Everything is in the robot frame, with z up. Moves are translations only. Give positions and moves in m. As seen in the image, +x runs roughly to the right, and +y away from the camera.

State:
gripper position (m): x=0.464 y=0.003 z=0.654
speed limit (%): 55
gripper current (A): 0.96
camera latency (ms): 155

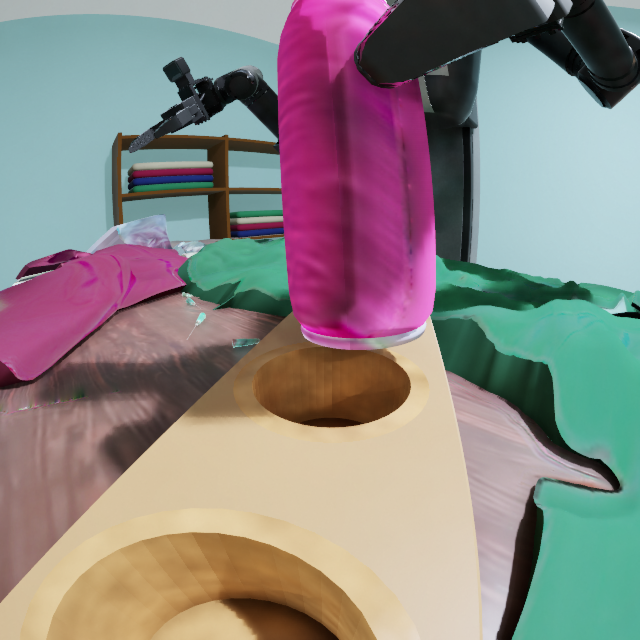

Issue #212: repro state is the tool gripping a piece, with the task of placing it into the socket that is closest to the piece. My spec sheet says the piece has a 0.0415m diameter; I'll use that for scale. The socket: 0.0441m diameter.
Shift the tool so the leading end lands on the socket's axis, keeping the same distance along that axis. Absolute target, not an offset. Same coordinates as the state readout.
x=0.454 y=-0.006 z=0.654

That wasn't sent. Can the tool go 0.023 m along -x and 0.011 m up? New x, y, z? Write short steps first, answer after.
Now at x=0.464 y=0.003 z=0.654
Move by x=-0.023 y=0.000 z=0.011
x: 0.464 - 0.023 = 0.441
y: 0.003 + 0.000 = 0.003
z: 0.654 + 0.011 = 0.665
Answer: x=0.441 y=0.003 z=0.665
